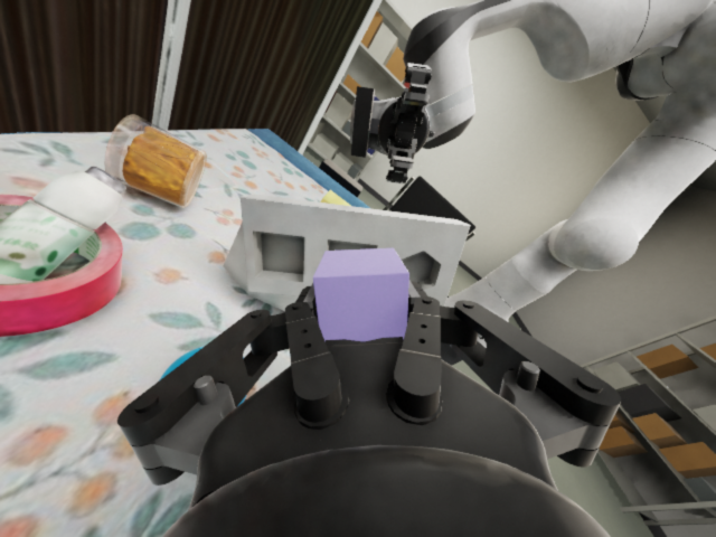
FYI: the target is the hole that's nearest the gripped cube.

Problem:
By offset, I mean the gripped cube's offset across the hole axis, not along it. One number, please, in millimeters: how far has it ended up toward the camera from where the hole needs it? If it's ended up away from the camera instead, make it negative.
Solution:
+12.5 mm

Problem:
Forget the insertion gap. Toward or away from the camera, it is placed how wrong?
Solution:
Too much toward the camera

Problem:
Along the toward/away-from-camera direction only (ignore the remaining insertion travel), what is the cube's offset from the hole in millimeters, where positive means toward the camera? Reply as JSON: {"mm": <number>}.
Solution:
{"mm": 12.5}

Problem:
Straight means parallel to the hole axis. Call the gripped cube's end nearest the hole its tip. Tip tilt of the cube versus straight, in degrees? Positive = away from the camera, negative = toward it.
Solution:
+2°

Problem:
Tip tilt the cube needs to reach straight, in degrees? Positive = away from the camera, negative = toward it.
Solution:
-2°

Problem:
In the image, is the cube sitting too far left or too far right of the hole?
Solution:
Right

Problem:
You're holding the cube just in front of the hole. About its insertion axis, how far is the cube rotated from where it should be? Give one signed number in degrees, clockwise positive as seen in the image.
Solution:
-9°

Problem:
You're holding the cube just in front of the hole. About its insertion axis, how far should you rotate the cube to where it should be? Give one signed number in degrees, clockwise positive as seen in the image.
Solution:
+9°

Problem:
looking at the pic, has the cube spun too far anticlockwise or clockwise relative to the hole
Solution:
anticlockwise
